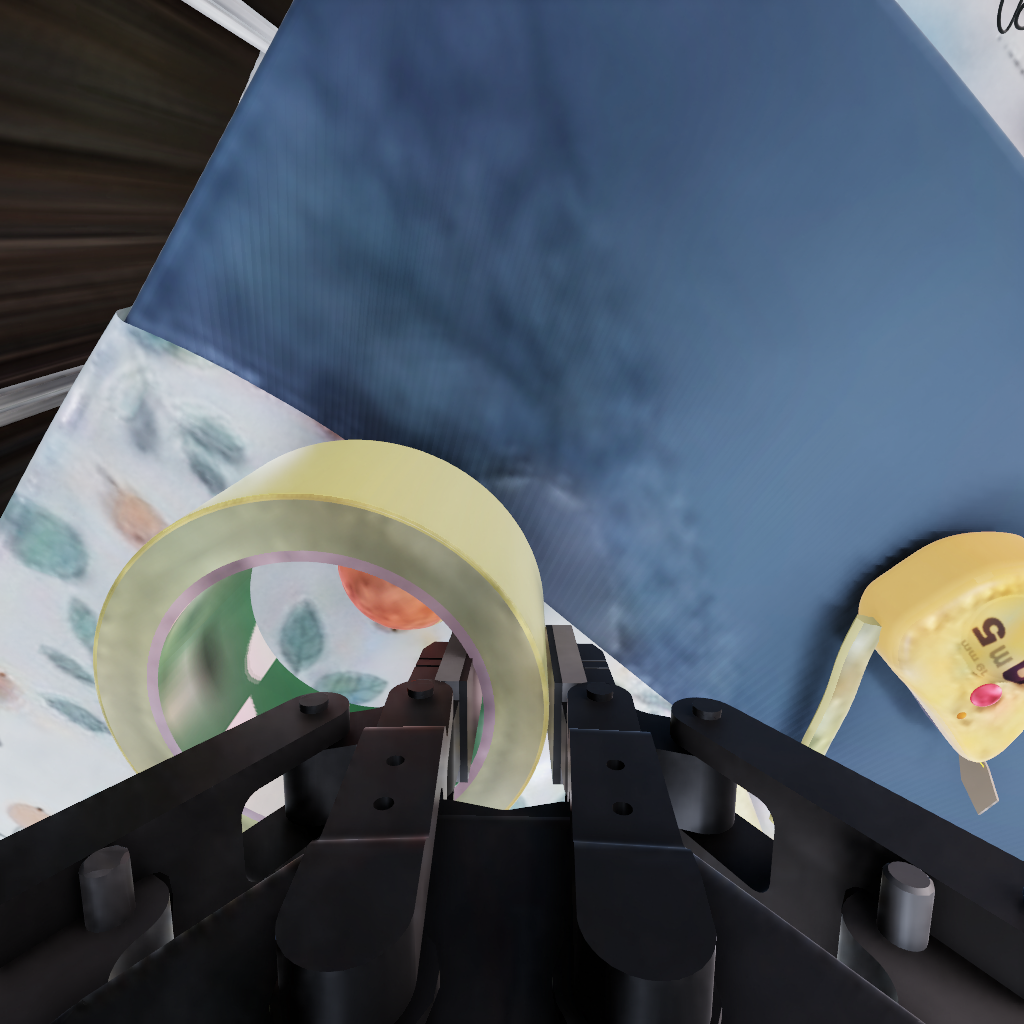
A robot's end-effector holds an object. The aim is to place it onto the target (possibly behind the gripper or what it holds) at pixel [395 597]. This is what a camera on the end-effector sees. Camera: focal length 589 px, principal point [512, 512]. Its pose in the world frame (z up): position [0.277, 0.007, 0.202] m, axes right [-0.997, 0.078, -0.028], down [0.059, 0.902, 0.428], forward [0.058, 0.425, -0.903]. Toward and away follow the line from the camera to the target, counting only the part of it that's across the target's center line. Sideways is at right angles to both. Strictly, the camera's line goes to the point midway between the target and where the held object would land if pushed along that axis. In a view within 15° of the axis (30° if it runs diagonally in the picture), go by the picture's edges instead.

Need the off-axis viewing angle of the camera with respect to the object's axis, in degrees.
33

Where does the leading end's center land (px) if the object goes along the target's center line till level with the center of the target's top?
[377, 594]

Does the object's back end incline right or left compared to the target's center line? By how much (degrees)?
2° left

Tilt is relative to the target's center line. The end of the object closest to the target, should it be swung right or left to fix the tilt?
It should be swung left.

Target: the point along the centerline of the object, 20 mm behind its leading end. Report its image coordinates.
[354, 643]

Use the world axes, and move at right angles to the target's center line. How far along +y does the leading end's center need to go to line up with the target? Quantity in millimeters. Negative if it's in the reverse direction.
1.1

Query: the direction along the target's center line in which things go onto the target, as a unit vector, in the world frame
[0.00, 0.00, -1.00]

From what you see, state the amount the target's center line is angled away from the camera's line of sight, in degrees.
36

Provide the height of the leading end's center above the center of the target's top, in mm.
6.5

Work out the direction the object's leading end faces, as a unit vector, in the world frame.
[0.01, 0.09, -1.00]

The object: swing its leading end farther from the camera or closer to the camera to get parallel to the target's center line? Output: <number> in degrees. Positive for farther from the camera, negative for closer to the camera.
-5

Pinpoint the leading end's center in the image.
[372, 606]

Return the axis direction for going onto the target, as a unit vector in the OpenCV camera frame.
[0.03, -0.43, 0.90]

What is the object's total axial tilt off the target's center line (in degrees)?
5
